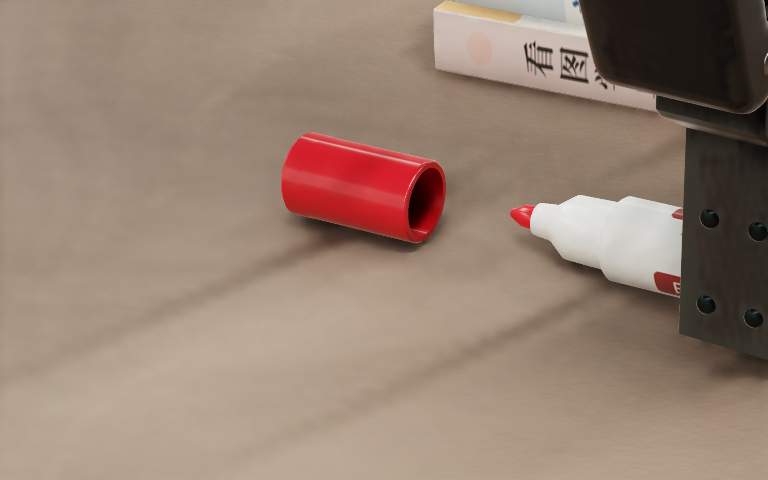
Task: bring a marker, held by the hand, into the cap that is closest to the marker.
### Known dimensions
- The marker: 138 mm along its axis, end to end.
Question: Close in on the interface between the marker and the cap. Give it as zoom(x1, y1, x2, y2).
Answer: zoom(340, 30, 640, 330)
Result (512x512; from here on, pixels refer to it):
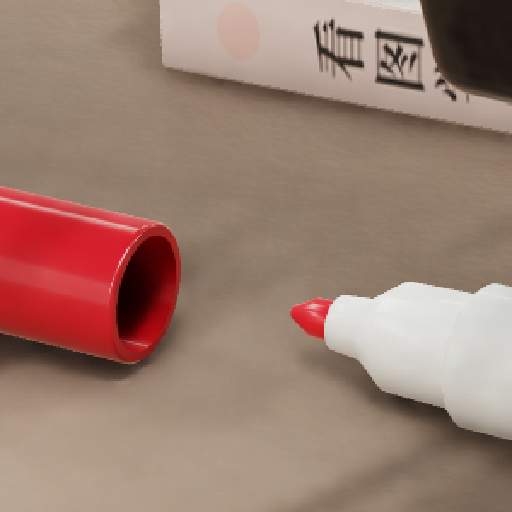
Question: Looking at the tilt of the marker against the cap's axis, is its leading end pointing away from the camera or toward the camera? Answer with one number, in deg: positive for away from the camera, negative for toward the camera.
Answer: 3.9
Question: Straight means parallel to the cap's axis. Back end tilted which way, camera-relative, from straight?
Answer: Toward the camera.
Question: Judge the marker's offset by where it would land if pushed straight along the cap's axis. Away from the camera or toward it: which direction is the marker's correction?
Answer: Toward the camera.
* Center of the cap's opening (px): x=146, y=293
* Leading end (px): x=294, y=312
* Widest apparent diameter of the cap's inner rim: 120 px
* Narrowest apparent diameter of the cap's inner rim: 54 px
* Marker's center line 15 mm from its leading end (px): x=407, y=339
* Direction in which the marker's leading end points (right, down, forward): [-0.82, -0.21, 0.53]
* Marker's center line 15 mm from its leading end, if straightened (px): x=411, y=339
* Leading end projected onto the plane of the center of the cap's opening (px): x=181, y=285
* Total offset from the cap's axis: 8 mm
